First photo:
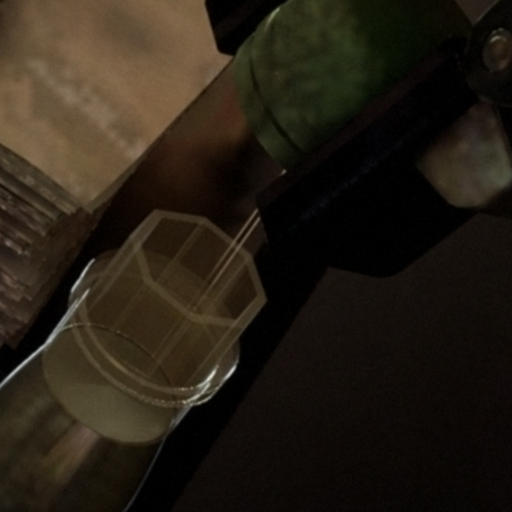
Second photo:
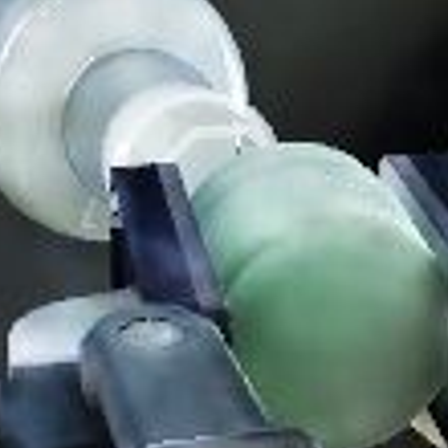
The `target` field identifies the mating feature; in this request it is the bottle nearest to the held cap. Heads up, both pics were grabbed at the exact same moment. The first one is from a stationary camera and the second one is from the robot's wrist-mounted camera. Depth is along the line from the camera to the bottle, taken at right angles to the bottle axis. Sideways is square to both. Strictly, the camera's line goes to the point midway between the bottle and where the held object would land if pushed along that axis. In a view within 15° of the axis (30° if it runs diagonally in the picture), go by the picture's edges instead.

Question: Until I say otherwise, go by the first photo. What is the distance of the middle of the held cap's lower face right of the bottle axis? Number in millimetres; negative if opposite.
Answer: -0.4

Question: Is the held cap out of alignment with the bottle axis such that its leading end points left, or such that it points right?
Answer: Left

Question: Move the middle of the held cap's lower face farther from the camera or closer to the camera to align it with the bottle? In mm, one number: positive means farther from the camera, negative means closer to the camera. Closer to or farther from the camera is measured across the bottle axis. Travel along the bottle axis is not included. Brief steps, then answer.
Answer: The first photo: leading end at (310, 116), bottle at (198, 268)
The second photo: leading end at (286, 251), bottle at (222, 199)
Let g be the gap along the axis, d the offset away from the first photo's camera, and s the offset to the right in the first photo
s ≈ -0.4 mm
In the first photo it looks 23.5 mm out along the axis: 0.79 g + 0.61 d = 23.5
In the second photo it looks 8.6 mm out along the axis: 0.38 g + 0.93 d = 8.6
Solving: g = 33.0 mm, d = -4.2 mm
=> 4.2
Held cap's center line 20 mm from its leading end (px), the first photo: (415, 27)
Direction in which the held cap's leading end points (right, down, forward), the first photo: [-0.61, 0.53, 0.59]
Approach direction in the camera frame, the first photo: [-0.47, 0.64, 0.61]
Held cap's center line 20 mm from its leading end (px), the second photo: (331, 342)
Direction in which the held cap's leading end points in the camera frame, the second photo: [-0.07, -0.18, 0.98]
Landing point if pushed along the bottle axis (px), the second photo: (202, 177)
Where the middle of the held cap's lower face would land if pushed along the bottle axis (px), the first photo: (184, 281)
